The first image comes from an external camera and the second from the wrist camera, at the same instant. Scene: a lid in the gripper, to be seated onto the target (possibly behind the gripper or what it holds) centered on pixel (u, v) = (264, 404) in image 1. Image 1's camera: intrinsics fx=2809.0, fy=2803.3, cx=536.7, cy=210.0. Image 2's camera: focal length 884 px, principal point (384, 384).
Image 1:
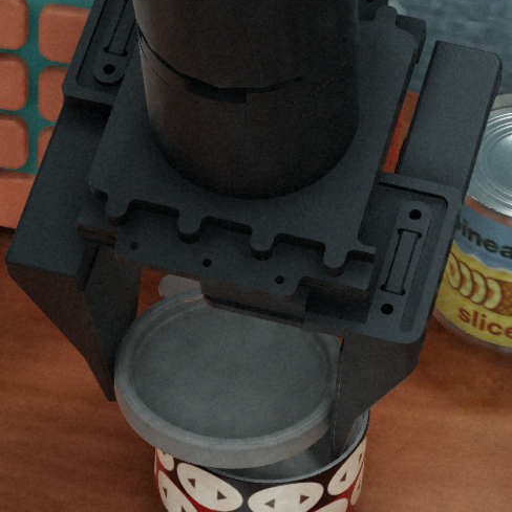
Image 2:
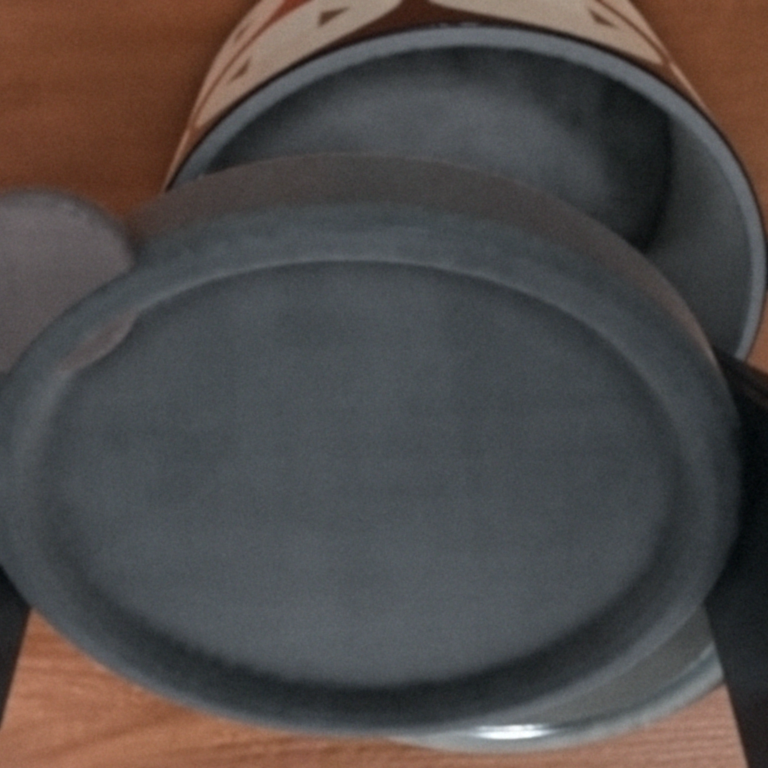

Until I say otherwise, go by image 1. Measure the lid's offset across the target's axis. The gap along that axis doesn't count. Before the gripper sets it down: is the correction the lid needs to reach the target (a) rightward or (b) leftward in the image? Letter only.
a
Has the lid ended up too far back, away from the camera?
No
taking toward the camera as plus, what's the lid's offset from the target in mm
+4.6 mm
